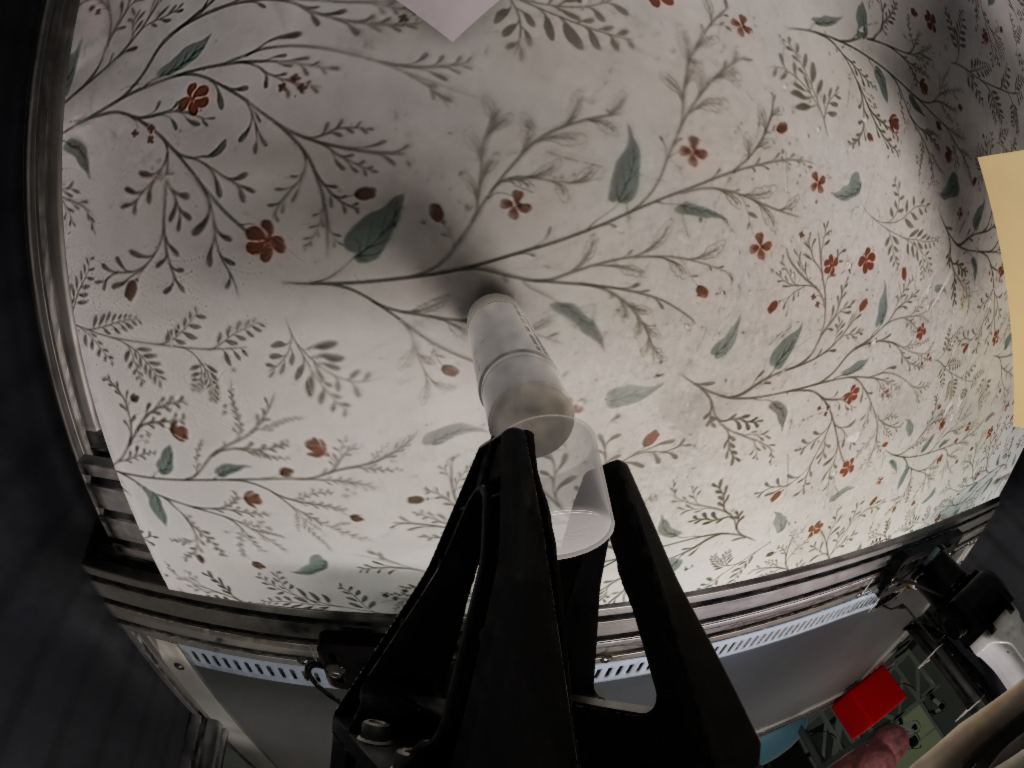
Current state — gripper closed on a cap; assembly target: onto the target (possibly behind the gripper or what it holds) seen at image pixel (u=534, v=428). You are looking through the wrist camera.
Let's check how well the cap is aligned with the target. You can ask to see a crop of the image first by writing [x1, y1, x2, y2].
[440, 350, 660, 570]
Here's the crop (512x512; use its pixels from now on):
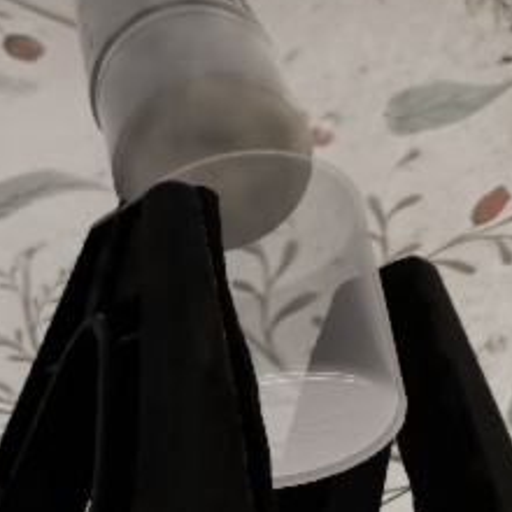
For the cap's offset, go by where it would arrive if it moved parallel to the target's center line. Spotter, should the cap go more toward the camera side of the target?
Yes
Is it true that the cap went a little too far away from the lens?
Yes
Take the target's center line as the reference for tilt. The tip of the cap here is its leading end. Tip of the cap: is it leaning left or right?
Right.
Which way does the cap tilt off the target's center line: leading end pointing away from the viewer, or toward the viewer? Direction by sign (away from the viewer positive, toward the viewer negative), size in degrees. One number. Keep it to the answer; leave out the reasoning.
-17
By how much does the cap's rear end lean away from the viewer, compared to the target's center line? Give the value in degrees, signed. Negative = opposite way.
17
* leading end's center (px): (244, 229)
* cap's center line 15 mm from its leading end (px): (263, 347)
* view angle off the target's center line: 33°
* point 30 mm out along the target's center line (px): (284, 356)
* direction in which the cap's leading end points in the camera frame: [-0.08, -0.70, 0.71]
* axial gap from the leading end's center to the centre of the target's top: 5.9 mm
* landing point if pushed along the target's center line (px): (233, 200)
